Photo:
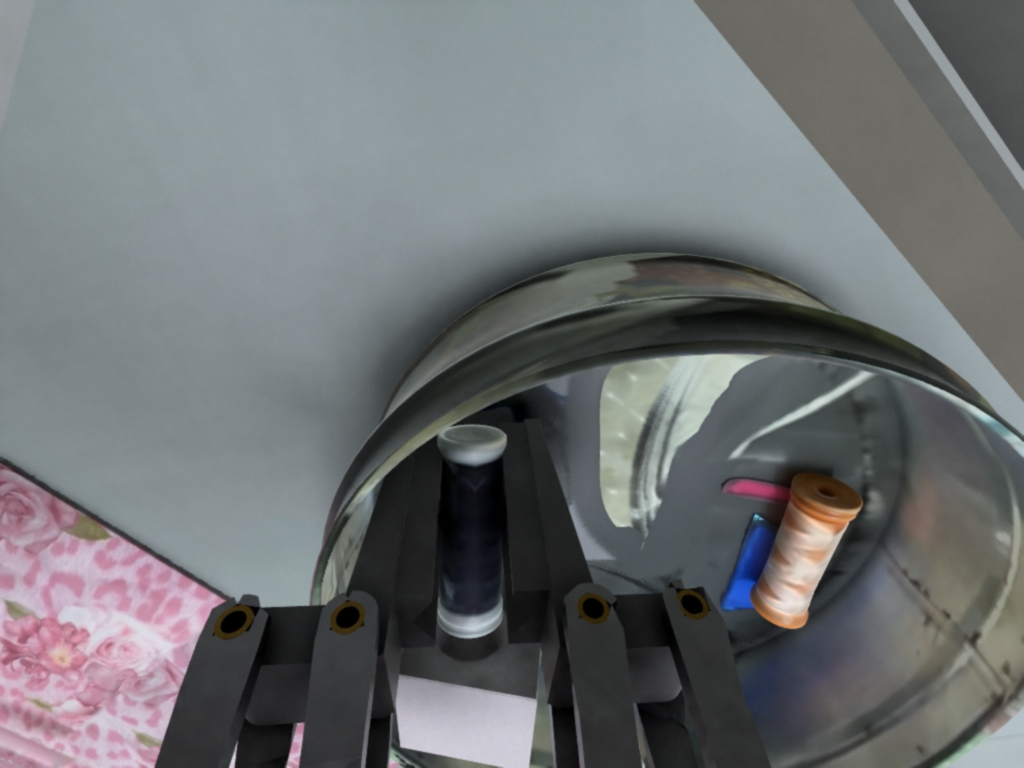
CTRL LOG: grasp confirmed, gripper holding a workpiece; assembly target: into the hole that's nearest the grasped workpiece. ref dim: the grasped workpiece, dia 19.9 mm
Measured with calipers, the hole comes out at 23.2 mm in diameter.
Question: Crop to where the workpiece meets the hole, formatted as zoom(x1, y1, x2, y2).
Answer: zoom(280, 400, 620, 740)
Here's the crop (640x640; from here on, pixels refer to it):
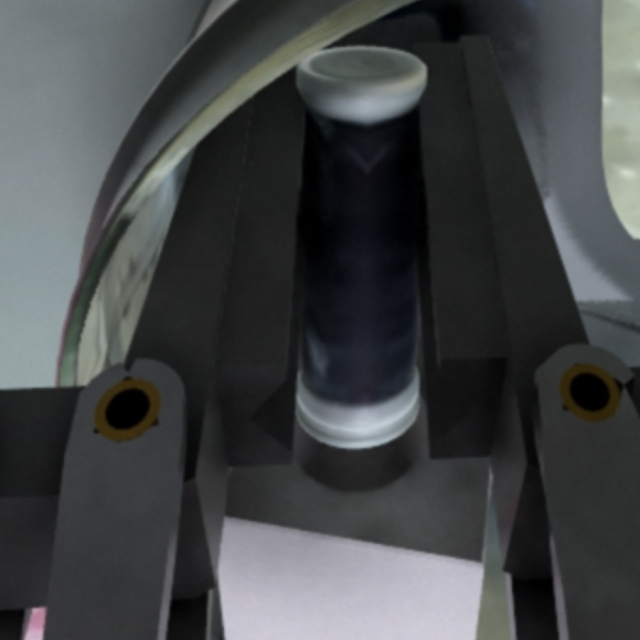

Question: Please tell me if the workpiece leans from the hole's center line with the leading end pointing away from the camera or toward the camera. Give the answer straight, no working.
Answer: Toward

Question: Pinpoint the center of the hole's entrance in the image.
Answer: [358, 422]

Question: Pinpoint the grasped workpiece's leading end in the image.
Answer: [357, 406]

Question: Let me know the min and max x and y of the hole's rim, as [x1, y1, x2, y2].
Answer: [286, 362, 428, 491]

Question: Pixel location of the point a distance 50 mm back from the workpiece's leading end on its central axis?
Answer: [361, 115]

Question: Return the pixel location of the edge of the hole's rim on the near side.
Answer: [357, 492]

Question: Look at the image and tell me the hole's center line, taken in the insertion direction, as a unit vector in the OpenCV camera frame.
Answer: [-0.05, 0.89, 0.45]

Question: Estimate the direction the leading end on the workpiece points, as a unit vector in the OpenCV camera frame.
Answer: [-0.03, 0.98, 0.19]

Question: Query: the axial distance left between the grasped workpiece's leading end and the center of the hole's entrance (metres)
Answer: 0.0041 m

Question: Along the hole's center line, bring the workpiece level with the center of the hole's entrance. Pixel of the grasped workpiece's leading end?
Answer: [357, 423]

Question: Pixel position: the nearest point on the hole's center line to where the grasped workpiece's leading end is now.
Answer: [358, 405]
